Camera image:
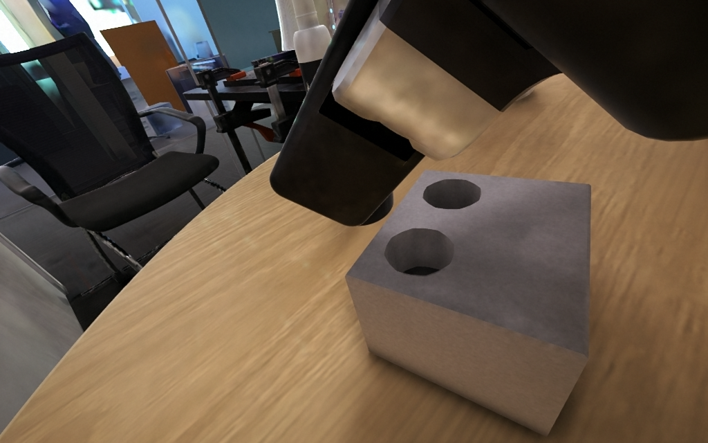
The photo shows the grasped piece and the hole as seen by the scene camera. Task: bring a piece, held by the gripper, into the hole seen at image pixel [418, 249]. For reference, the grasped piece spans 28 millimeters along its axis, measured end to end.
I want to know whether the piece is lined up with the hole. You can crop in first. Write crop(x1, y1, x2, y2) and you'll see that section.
crop(280, 100, 530, 350)
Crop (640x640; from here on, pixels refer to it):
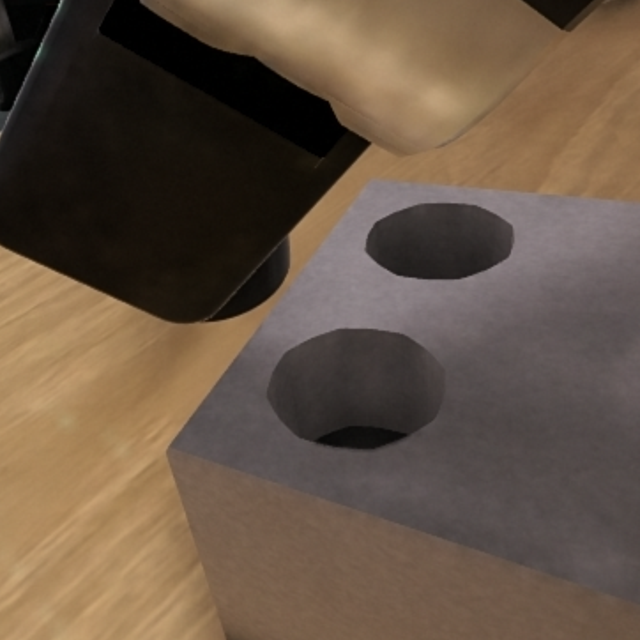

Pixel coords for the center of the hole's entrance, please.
[354, 383]

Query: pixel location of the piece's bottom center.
[213, 269]

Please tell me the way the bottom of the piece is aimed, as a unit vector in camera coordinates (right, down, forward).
[0.21, 0.70, 0.68]

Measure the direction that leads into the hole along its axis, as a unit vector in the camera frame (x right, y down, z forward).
[0.20, 0.79, 0.58]

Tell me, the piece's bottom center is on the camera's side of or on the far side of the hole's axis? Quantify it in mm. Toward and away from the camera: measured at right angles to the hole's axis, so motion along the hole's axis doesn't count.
Far side, 5 mm

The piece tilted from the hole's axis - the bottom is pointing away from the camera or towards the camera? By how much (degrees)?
Away, 7 deg
